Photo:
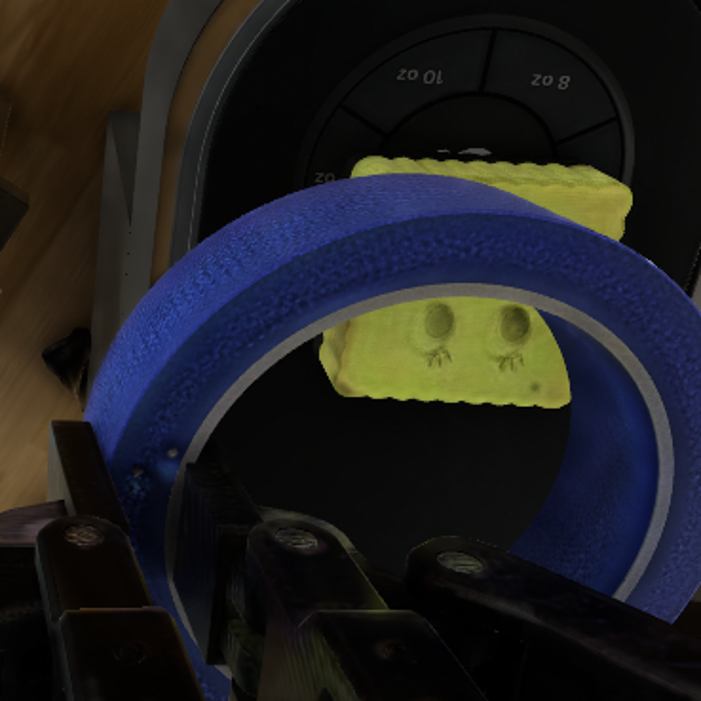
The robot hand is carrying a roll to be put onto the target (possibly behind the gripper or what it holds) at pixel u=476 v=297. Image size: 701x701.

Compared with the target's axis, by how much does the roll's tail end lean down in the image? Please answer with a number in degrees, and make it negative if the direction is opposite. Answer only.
-3
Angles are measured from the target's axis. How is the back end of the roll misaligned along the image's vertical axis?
Tilted up
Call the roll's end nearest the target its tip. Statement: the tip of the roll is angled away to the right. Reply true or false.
false
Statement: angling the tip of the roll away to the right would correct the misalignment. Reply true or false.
true
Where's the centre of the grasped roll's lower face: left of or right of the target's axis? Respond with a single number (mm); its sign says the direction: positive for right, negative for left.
-30.5
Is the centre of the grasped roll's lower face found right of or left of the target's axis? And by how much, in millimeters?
Left, 30.5 mm
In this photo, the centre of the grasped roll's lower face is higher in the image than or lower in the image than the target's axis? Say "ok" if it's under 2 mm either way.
Lower
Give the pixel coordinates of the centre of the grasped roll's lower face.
(358, 452)
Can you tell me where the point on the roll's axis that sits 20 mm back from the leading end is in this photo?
(405, 510)
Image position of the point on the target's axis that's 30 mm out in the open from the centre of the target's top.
(538, 360)
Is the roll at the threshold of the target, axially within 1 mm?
No
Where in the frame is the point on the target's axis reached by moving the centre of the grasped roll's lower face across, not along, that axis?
(553, 375)
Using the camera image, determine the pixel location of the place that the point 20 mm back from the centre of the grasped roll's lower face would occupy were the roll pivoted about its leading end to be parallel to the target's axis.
(391, 515)
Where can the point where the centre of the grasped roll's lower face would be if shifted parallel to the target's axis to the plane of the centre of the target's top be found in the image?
(314, 365)
